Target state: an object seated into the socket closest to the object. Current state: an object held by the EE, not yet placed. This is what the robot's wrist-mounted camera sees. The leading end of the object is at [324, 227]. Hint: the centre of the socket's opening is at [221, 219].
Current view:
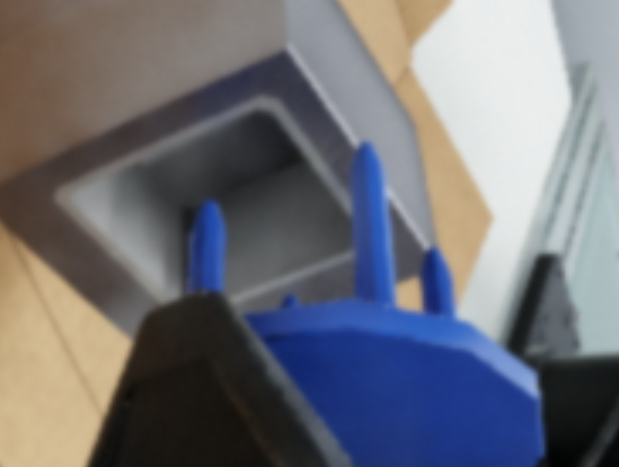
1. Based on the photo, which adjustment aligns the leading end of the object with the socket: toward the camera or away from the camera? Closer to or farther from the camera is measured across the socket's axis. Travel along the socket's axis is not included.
Away

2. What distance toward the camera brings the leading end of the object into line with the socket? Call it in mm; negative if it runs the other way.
-2.3

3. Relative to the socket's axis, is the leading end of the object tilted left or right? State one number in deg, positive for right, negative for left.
2.9

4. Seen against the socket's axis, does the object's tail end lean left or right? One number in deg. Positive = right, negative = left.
-2.9

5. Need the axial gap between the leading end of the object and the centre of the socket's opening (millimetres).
5.0

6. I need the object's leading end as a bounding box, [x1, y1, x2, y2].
[196, 136, 444, 305]

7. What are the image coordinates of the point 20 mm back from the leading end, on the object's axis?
[328, 340]

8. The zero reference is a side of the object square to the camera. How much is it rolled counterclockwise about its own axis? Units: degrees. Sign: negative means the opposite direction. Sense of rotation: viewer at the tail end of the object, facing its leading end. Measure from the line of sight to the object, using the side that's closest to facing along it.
24.8

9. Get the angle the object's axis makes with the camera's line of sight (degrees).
48.2

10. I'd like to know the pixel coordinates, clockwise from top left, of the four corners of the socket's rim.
[64, 195], [266, 104], [370, 243], [185, 314]

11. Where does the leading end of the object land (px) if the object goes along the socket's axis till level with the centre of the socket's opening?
[321, 202]

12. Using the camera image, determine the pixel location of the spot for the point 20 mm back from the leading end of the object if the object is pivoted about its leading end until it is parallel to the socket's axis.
[336, 340]
